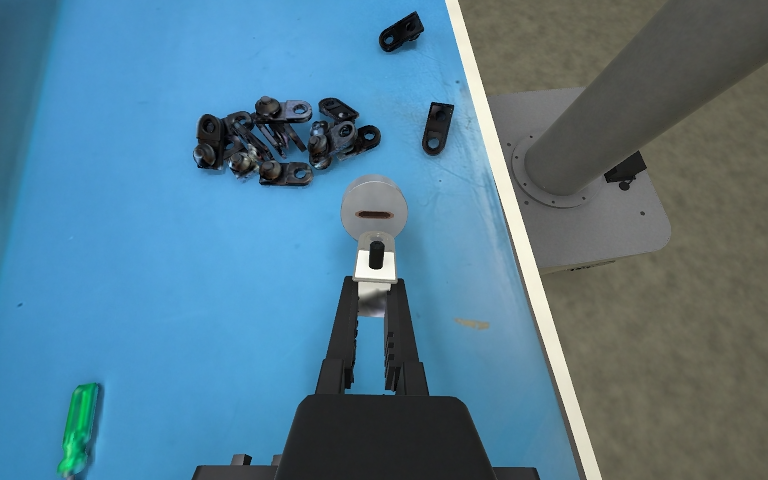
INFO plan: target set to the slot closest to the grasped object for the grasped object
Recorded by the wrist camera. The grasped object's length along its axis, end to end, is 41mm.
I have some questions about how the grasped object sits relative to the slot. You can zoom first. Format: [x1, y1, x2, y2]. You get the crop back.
[330, 200, 440, 310]
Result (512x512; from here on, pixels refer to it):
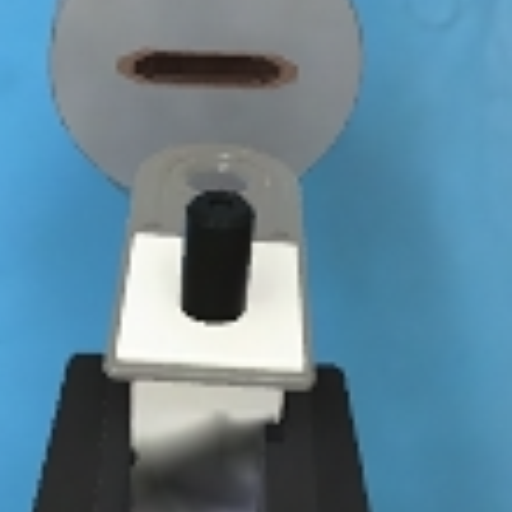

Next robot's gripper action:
Tilt the grasped object's back end 5° to the right, pivoting on its leading end. Then guide it straight in.

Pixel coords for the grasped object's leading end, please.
(219, 147)

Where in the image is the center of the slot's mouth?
(208, 69)

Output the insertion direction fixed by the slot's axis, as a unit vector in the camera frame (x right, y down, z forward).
[-0.09, -0.46, 0.88]

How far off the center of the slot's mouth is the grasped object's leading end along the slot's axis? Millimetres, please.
23.1 mm

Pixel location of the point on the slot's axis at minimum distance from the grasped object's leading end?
(220, 149)

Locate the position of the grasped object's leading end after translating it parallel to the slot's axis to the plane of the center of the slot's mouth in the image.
(207, 67)
